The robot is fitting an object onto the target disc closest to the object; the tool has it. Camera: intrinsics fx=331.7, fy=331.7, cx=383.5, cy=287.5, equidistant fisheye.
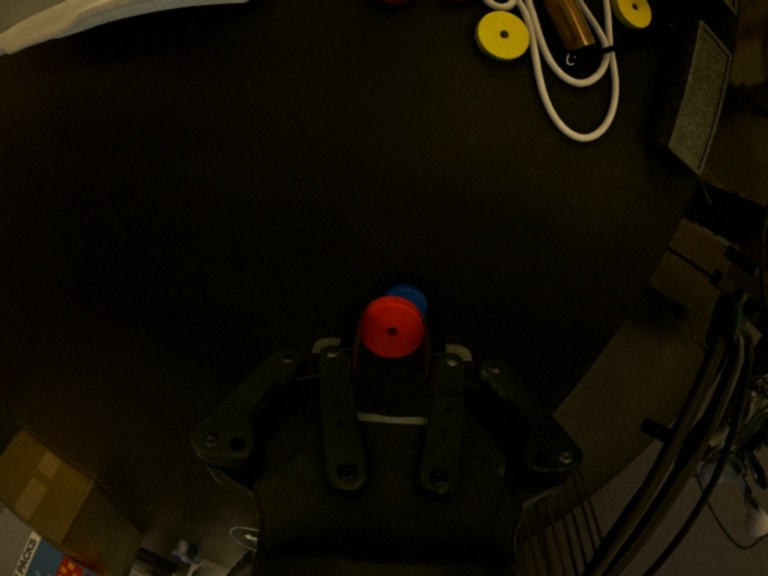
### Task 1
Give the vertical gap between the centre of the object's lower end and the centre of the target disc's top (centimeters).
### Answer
5.9
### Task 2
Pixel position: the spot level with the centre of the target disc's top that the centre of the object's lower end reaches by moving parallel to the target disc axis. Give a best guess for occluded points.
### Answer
[393, 276]
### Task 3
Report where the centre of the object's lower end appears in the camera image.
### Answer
[392, 322]
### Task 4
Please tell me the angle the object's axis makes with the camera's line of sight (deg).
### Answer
32
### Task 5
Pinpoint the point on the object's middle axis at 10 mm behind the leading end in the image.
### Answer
[392, 332]
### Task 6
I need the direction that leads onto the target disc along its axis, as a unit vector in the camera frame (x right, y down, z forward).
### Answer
[0.03, -0.47, 0.88]
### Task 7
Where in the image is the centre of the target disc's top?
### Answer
[404, 309]
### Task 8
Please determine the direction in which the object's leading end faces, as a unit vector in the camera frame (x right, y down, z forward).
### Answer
[0.03, -0.44, 0.90]
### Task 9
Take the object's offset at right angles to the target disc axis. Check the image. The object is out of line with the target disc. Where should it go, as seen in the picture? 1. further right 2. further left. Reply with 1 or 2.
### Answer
1
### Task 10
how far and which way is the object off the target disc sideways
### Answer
8 mm left
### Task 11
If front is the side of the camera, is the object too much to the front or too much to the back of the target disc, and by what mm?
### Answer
Too much to the front, 28 mm.
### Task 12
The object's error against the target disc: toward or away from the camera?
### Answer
Toward
